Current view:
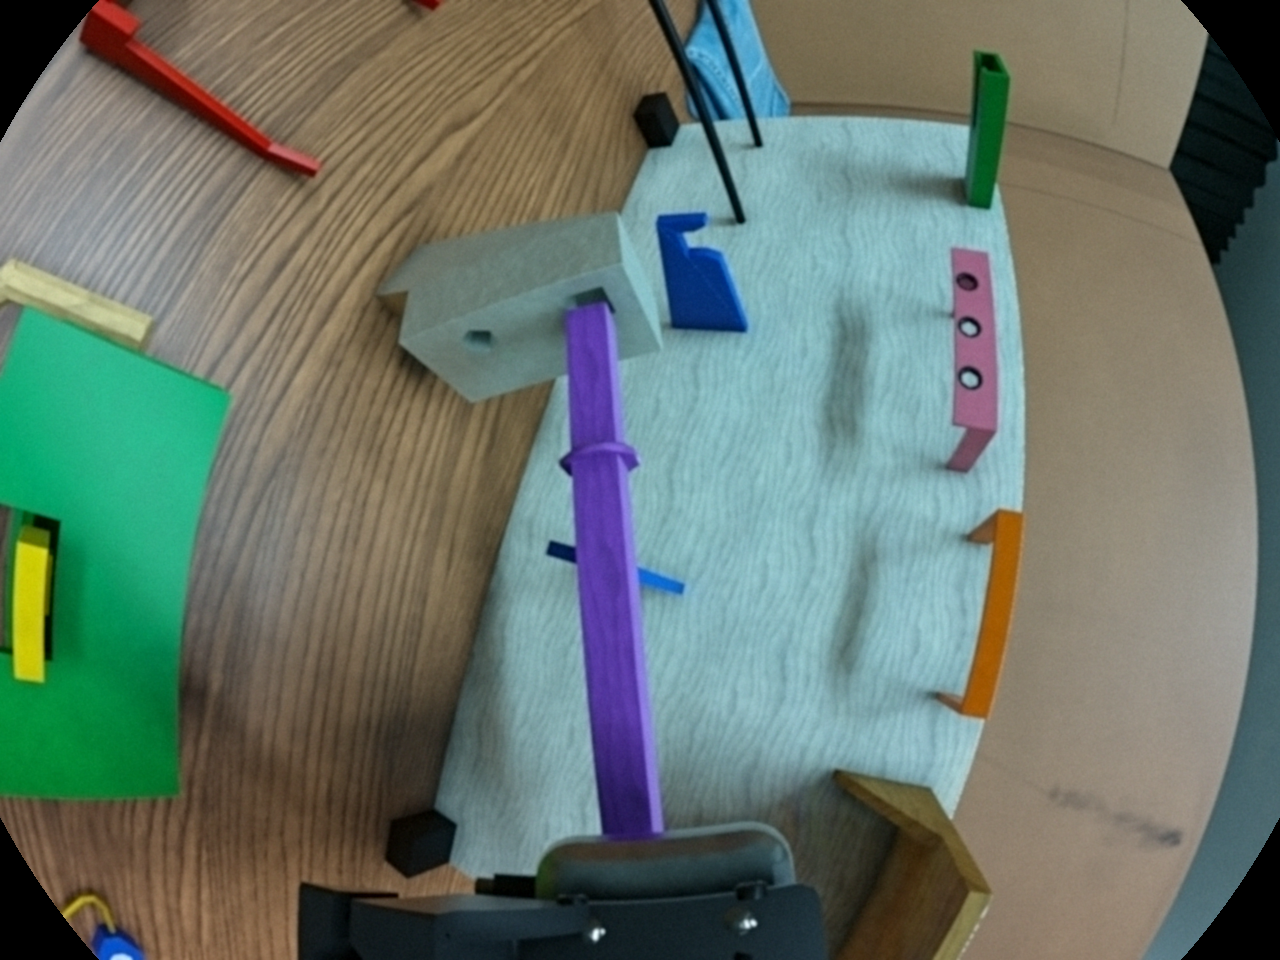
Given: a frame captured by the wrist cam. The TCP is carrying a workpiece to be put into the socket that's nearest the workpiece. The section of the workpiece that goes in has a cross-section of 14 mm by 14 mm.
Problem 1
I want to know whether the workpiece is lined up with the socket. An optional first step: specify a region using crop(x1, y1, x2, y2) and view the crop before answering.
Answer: crop(450, 230, 670, 450)
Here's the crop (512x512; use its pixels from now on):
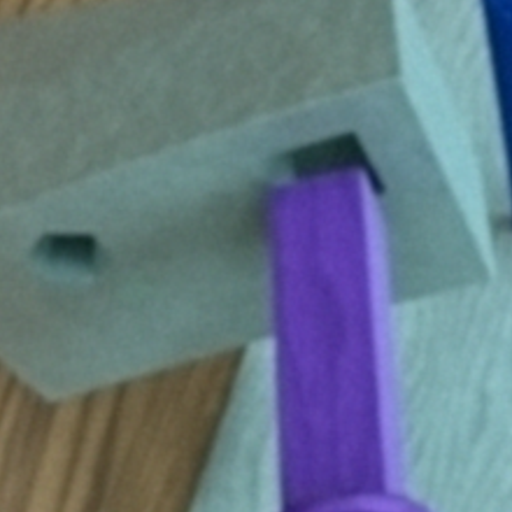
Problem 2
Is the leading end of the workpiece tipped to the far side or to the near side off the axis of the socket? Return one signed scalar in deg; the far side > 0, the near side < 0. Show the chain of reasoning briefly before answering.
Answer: Leading end at [327, 204]
50 mm back along its center line: [346, 506]
If it were straight, that would be at [347, 502]
The difference has a component of 3.8 px to the far side
At about 3.31 px/mm, that's 3.8 / 3.31 = 1.1 mm
Its rear end leans asin(1.1 / 50) = 1° that way, so its leading end points to the near side
=> -1
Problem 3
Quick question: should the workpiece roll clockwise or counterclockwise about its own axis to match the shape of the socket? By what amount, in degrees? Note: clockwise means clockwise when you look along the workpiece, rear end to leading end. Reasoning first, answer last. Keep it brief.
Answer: Across its leading end, its midline runs from [283, 214] to [373, 194]
Matched to the socket, that would run from [284, 216] to [371, 192]
So it's rolled about 6° clockwise
=> counterclockwise, 6 deg
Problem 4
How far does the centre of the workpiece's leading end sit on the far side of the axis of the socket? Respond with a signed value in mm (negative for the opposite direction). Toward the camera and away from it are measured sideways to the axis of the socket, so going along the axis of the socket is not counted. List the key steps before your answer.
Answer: Leading end at [327, 204], socket at [323, 175]
Gap along the axis ≈ 2.6 mm
Pushed straight in, it lands at [327, 191]
Its miss has a component of 15.6 px to the far side
Scale that way ≈ 4.31 px/mm
Offset = 15.6 / 4.31 = 3.6 mm
=> 3.6
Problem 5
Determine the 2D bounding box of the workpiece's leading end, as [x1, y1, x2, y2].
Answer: [269, 166, 383, 239]
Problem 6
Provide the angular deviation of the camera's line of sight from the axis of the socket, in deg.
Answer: 48 deg
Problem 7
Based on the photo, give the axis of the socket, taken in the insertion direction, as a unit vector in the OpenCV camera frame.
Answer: [-0.10, -0.93, 0.36]
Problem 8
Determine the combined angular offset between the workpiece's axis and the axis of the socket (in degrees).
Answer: 1 deg
